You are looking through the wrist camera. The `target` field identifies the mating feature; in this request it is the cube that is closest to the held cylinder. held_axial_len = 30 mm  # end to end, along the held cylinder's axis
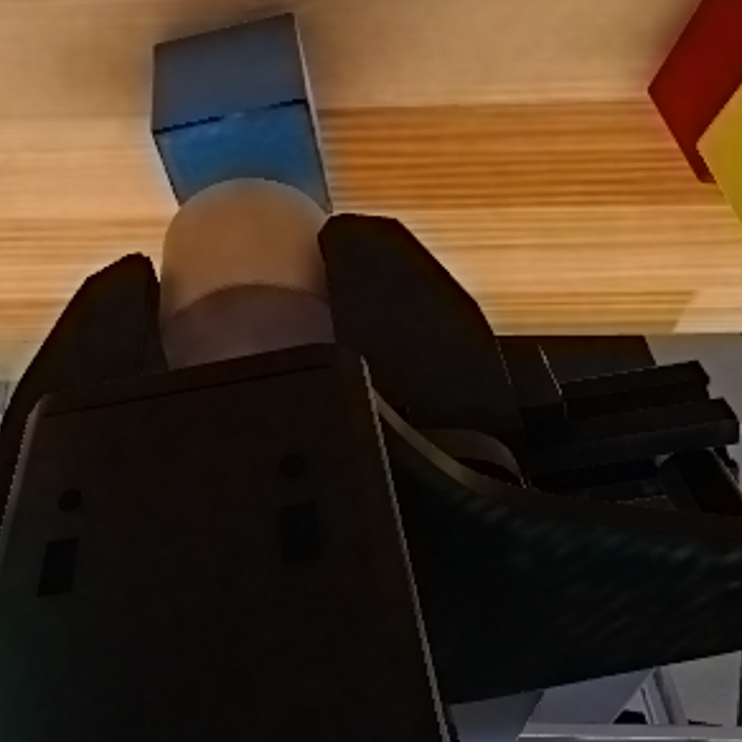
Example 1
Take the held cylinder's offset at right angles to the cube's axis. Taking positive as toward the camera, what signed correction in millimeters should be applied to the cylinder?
-4 mm

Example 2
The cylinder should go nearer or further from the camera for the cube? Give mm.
Further, 4 mm.

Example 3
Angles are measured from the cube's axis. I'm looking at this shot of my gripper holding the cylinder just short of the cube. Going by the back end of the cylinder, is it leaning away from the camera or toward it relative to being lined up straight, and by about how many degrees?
Toward the camera, 14°

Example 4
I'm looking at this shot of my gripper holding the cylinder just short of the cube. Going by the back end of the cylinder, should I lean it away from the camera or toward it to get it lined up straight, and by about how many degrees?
Away from the camera, 14°
